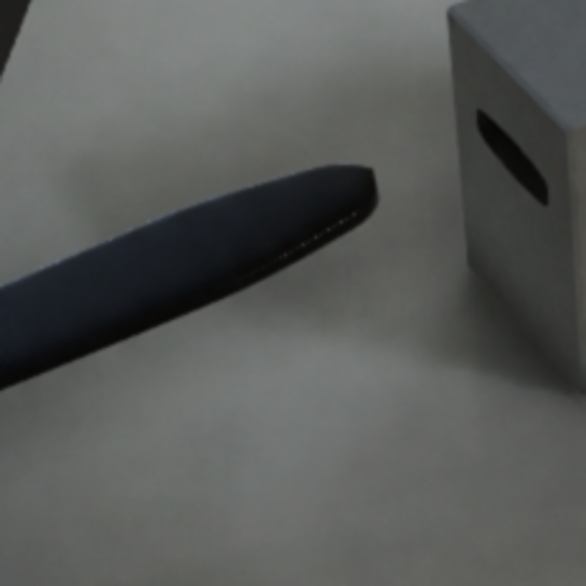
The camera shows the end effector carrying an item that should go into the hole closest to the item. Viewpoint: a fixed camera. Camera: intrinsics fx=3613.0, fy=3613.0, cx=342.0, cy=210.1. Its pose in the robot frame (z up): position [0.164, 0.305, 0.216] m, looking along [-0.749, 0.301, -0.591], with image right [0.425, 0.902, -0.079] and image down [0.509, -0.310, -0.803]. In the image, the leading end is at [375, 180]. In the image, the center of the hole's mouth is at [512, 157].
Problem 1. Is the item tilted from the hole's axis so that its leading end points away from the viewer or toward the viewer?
toward

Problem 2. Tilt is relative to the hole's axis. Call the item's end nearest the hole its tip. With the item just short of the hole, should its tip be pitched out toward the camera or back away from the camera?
Back away from the camera

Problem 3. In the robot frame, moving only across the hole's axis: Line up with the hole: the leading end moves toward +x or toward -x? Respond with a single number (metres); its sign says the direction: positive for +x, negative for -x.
0.0007

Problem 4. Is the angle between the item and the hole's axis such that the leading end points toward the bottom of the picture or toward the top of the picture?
up

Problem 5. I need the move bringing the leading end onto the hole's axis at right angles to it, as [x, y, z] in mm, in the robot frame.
[0.7, 0.0, -2.1]

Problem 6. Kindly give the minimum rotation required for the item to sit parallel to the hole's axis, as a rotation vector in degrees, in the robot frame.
[-5, 0, -1]
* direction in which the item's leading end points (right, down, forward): [0.89, -0.38, 0.26]
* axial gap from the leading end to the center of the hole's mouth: 0.0136 m
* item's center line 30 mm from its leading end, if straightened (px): [71, 284]
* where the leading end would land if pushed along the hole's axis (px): [507, 134]
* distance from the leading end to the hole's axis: 0.0022 m
